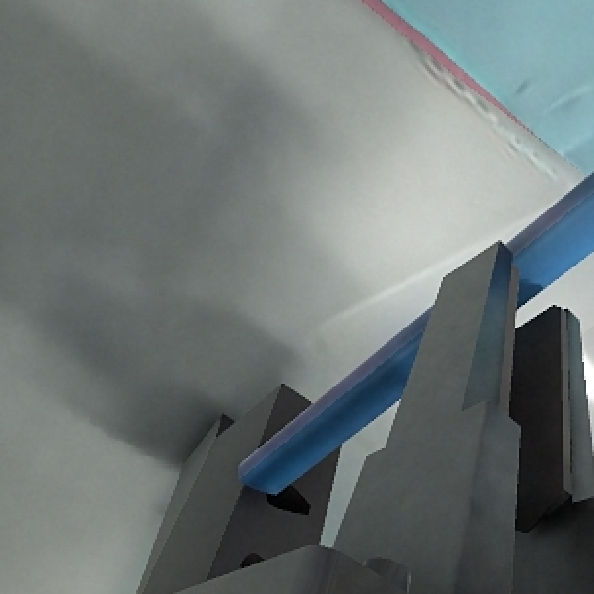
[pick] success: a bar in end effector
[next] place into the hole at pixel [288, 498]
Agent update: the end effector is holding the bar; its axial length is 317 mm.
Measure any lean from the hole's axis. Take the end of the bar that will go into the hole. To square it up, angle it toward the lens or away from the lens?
Away from the lens

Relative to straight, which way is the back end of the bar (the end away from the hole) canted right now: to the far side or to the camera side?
Far side
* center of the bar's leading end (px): (258,479)
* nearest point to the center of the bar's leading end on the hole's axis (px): (293,494)
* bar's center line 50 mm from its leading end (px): (384,378)

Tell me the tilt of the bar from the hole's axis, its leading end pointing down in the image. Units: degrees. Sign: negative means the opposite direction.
2

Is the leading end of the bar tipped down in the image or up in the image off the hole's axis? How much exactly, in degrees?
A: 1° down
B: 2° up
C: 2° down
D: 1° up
C
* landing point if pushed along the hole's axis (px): (253,482)
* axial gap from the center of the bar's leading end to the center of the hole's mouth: 2.3 mm
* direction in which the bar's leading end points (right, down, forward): [-0.71, 0.61, 0.35]

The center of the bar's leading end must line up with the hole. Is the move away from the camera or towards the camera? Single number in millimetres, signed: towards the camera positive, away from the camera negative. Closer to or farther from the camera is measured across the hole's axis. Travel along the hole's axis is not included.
-7.8

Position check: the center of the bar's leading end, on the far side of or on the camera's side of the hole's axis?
camera's side
